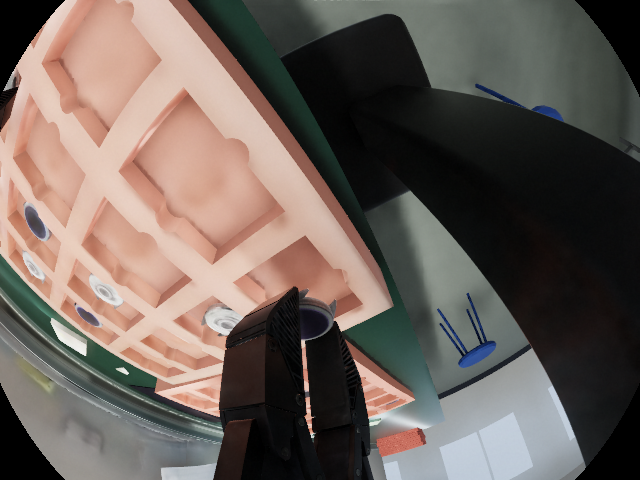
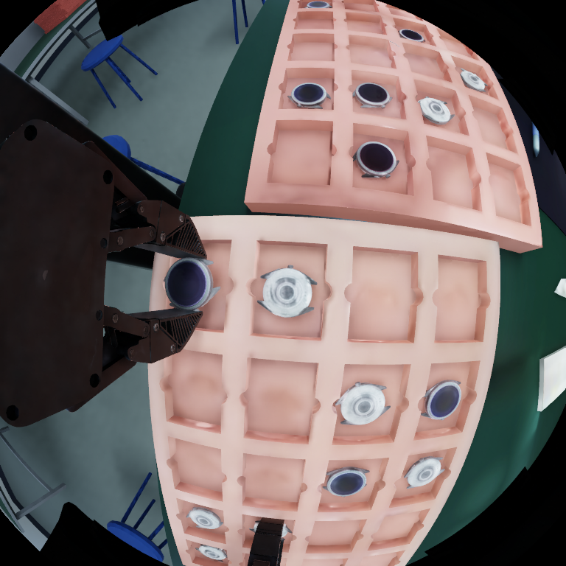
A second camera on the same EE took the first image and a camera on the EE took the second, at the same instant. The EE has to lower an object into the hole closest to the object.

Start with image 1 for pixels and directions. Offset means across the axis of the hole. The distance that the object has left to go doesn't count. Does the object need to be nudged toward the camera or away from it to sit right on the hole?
Toward it
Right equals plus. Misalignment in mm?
-2.6 mm
